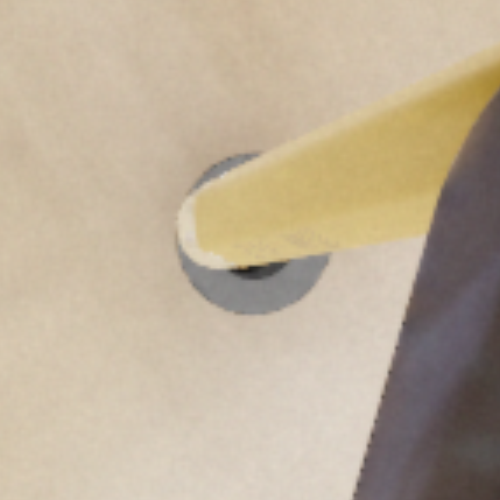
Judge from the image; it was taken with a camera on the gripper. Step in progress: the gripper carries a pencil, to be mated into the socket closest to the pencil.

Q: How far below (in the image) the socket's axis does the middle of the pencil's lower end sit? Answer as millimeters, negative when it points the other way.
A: -1
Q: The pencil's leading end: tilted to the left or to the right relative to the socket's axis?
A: left
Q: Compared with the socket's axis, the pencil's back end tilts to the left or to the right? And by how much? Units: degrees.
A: right, 6°
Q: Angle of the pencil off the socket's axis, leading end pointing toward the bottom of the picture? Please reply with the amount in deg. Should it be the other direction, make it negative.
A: 3
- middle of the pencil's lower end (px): (219, 224)
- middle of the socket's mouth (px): (255, 233)
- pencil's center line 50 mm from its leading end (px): (322, 191)
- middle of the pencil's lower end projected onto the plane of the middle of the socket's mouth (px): (211, 223)
